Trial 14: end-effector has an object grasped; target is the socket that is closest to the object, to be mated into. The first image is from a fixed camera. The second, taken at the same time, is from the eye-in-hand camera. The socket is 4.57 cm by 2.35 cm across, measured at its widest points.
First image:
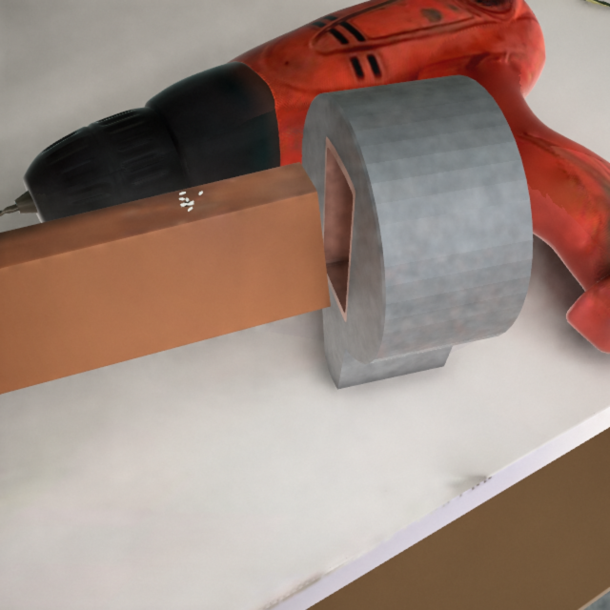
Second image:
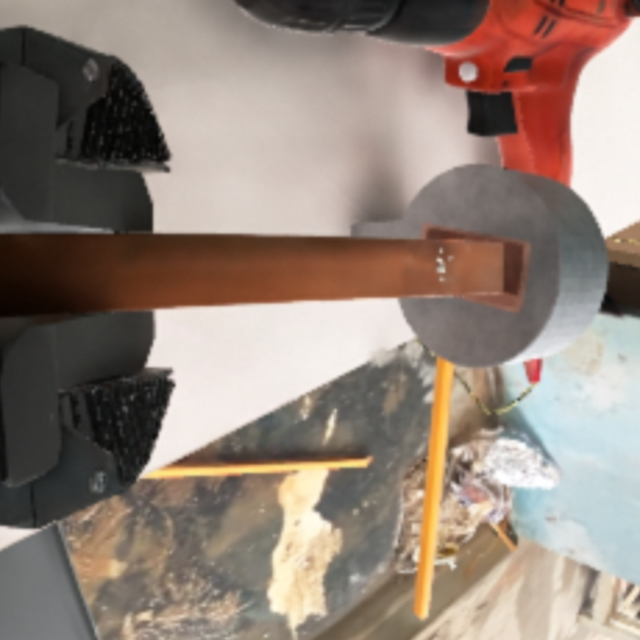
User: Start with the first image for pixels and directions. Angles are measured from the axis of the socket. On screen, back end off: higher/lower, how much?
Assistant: Lower, 4.1°

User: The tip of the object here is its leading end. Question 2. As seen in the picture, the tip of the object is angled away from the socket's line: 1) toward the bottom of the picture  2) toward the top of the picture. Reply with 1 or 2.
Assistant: 2

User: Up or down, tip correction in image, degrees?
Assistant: Down 4.1°

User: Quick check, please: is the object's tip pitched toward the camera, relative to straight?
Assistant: Yes

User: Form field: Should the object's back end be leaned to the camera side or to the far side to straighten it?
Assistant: The back end should be leaned 2.6° to the camera side.

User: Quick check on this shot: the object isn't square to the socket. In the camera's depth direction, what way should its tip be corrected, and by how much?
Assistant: Away from the camera, 2.6°
